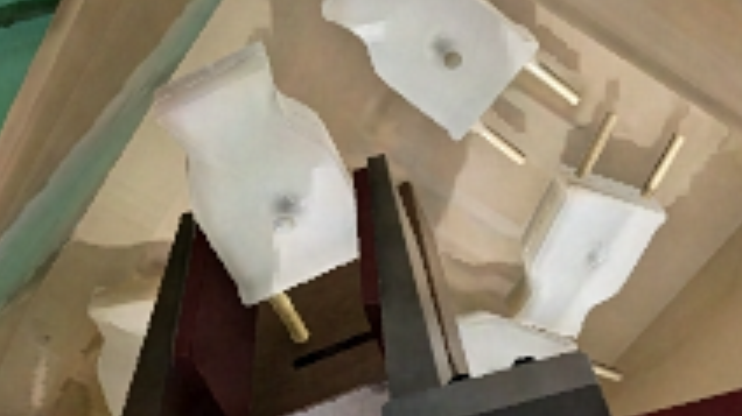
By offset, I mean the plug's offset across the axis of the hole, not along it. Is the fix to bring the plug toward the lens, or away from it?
Toward the lens, 7 mm.
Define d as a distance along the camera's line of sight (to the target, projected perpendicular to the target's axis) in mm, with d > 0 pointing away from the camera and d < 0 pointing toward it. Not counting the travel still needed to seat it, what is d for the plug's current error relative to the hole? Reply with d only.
7
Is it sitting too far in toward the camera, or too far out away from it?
Too far out away from it
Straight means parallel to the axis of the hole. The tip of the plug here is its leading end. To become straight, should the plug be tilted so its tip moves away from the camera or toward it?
It should be tilted so its tip moves toward the camera.
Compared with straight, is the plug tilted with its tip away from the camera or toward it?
It's tilted with its tip away from the camera.
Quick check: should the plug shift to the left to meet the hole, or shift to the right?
It should shift to the left.
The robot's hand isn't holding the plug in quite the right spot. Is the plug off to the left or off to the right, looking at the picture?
It's off to the right.
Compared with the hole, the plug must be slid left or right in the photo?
Left
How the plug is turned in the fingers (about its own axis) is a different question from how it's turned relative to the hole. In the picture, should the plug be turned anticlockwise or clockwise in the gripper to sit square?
clockwise
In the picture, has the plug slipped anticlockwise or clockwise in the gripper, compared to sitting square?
anticlockwise
